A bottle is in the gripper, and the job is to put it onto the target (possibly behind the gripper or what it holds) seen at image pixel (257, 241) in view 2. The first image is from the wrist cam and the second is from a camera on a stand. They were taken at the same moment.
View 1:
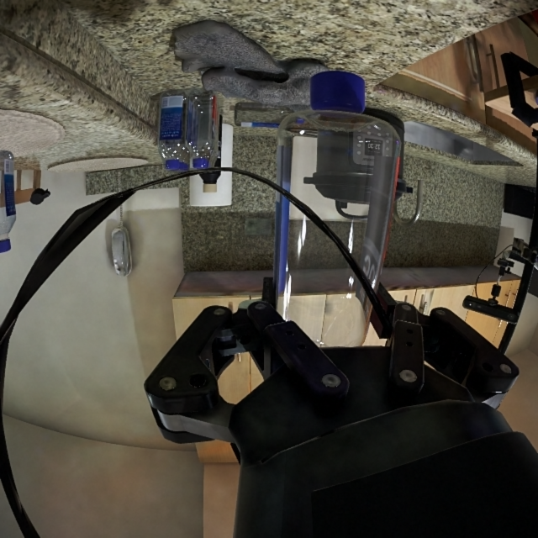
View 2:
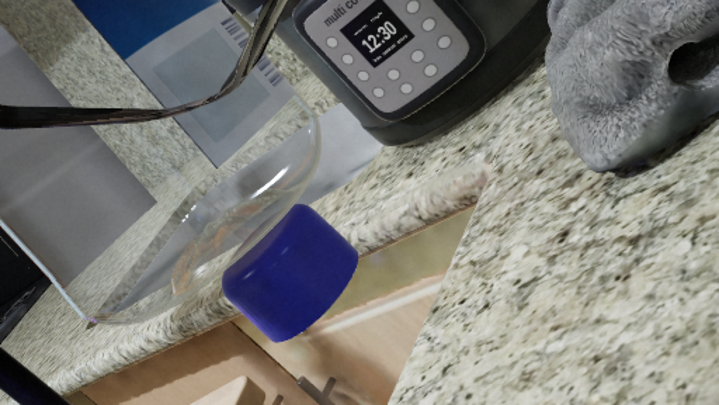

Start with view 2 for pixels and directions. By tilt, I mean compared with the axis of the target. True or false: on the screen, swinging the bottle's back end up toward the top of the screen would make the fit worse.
True
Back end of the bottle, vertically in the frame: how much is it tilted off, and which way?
6°, up
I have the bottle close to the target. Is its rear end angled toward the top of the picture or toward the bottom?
Top
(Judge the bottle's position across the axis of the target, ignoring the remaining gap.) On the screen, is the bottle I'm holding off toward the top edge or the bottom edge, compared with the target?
bottom
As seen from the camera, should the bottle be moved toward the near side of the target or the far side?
far
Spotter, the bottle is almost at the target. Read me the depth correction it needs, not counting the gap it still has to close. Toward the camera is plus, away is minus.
-7 mm
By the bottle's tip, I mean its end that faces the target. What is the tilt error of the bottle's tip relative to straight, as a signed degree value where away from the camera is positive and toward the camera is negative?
-6°
